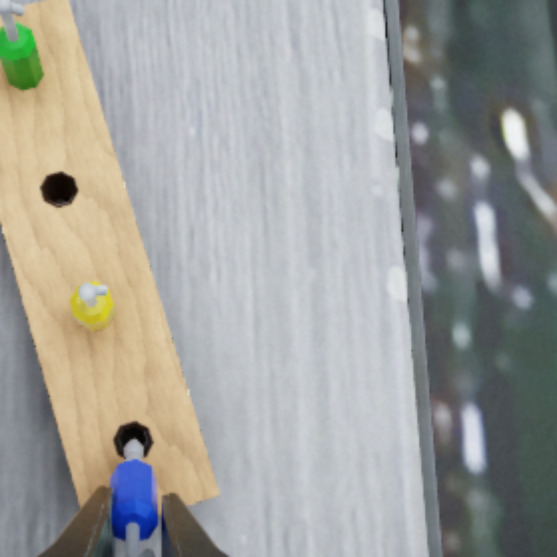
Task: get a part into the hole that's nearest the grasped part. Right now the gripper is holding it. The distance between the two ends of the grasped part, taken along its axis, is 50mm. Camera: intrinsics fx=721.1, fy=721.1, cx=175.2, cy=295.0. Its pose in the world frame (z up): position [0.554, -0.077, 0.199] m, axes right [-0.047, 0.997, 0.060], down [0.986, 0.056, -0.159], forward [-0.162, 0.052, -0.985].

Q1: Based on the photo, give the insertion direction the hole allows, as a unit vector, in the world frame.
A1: [0.00, 0.00, -1.00]

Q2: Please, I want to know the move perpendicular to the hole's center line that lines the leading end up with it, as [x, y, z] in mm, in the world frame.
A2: [0.0, -0.2, 0.0]

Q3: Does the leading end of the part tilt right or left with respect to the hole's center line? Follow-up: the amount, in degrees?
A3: 0°

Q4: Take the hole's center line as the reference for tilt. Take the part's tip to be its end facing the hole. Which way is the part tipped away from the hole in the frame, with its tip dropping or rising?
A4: rising

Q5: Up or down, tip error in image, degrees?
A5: Up 25°

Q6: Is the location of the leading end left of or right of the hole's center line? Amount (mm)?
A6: 0 mm
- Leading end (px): [134, 441]
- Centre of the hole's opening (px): [133, 441]
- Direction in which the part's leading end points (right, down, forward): [-0.05, -0.27, 0.96]

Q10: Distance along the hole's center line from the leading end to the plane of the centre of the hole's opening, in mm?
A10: Unclear from nearly end-on: probably 0 to 11 mm. A look from the side would settle it.
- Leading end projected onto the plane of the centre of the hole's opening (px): [134, 441]
